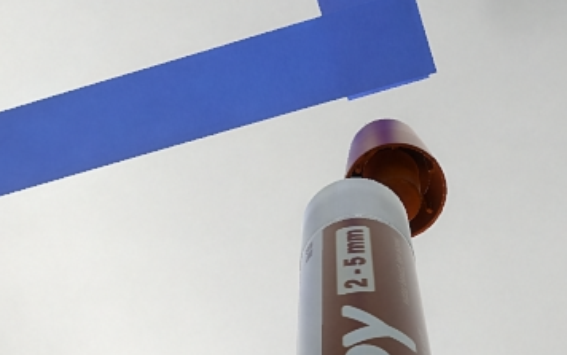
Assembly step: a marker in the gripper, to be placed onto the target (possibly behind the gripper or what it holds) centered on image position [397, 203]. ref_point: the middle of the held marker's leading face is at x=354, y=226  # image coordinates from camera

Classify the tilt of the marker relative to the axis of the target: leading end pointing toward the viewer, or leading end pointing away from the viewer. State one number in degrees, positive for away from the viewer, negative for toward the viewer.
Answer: 0
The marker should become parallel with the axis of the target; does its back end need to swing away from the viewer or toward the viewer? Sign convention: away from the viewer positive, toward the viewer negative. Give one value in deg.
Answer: 0
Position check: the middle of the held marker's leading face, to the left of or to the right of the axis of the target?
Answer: Left
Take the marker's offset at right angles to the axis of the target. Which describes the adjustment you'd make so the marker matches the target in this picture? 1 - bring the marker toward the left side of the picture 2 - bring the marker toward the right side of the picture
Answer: 2
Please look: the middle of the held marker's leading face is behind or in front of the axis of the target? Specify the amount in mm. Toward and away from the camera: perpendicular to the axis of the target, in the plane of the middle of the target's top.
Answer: In front, 2.5 mm
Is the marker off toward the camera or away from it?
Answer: toward
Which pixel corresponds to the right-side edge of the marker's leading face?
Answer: x=407, y=217
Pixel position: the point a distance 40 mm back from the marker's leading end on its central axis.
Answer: x=362, y=343
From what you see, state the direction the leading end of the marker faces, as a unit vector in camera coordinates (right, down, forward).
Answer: [0.01, -0.44, 0.90]
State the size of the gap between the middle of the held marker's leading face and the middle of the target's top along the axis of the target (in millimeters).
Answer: 13.2 mm
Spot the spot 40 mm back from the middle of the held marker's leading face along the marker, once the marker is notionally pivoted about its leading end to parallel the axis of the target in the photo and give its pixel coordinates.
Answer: x=369, y=340
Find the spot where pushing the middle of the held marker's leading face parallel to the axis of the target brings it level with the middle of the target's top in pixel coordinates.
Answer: x=351, y=198
